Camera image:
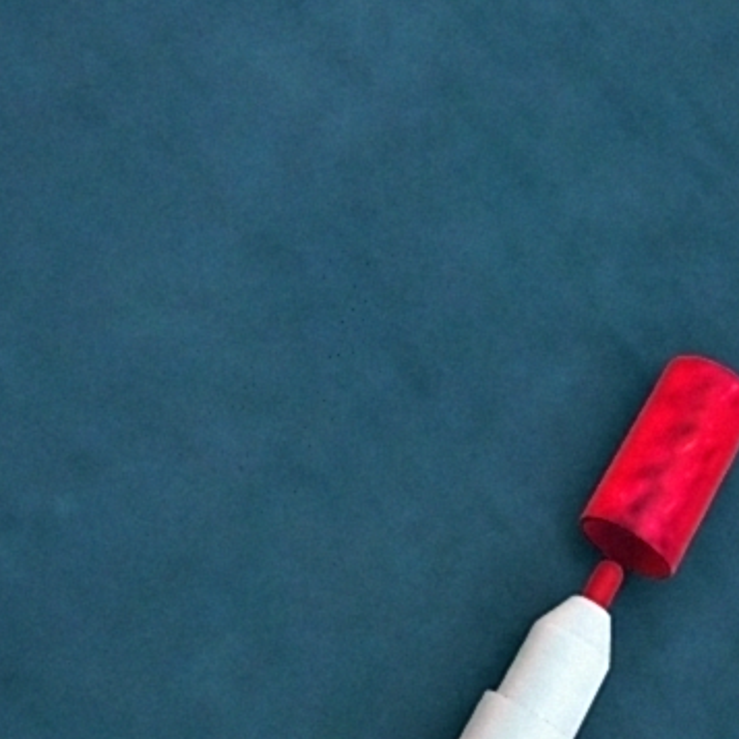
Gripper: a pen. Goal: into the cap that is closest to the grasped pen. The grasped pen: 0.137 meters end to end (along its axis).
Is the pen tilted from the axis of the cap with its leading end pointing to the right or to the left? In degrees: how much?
0.9 degrees left

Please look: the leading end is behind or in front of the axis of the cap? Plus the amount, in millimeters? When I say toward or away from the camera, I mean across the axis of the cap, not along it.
0.4 mm in front

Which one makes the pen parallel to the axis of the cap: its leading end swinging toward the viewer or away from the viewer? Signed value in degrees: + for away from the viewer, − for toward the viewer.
0.7

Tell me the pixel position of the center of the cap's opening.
[624, 549]

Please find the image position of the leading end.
[614, 563]

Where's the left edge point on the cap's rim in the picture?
[584, 525]

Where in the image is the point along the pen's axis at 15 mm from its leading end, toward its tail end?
[564, 658]

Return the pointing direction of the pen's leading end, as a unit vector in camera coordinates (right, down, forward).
[0.49, -0.72, 0.49]

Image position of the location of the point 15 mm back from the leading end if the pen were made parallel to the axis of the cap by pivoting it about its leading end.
[563, 657]

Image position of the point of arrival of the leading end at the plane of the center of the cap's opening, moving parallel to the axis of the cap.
[623, 547]
